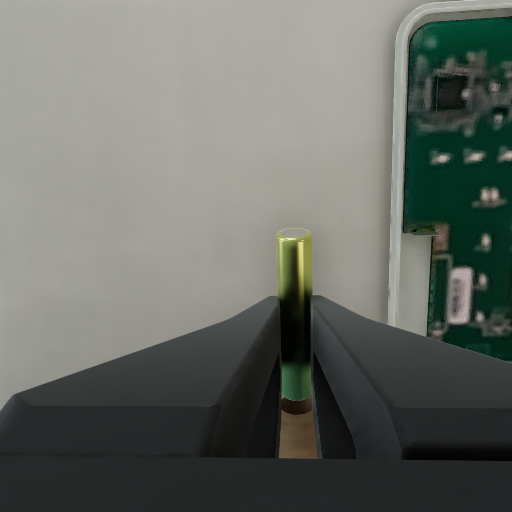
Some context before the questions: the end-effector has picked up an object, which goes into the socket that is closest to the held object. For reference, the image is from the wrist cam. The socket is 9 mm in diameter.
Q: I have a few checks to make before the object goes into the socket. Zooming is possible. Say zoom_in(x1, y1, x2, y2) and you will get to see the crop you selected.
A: zoom_in(170, 260, 420, 510)
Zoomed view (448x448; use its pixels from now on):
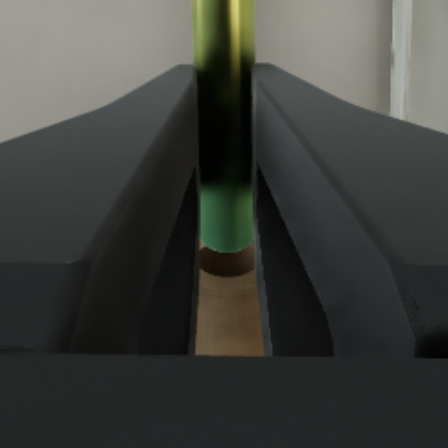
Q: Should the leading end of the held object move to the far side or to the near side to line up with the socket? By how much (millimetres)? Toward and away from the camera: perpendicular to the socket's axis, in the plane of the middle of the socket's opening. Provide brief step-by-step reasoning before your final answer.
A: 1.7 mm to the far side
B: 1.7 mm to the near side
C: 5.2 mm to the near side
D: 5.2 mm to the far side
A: Leading end at [226, 240], socket at [227, 258]
Gap along the axis ≈ 6.2 mm
Pushed straight in, it lands at [228, 280]
Its miss has a component of 21.9 px to the near side
Scale that way ≈ 4.23 px/mm
Offset = 21.9 / 4.23 = 5.2 mm
Answer: D
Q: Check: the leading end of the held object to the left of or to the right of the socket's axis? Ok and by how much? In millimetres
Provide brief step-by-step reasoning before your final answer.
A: Leading end at [226, 240], socket at [227, 258]
Gap along the axis ≈ 6.2 mm
Pushed straight in, it lands at [228, 280]
Its miss has a component of 0.1 px right
Scale that way ≈ 7.15 px/mm
Offset = 0.1 / 7.15 = 0.0 mm
Answer: 0.0 mm
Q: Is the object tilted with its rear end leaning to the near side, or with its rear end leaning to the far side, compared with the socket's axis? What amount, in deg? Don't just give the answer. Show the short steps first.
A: If it were straight, the object would be seen about 57° from end-on
It's seen about 52° from end-on
Its rear end leans 57 - 52 = 5° to the near side, so its leading end points to the far side
Answer: Near side, 5°
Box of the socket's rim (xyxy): [196, 240, 259, 277]
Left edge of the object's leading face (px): [198, 240]
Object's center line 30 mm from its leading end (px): [223, 39]
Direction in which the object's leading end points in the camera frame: [0.04, 0.93, 0.37]
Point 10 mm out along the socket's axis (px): [225, 196]
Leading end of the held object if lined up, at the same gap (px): [226, 220]
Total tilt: 5°
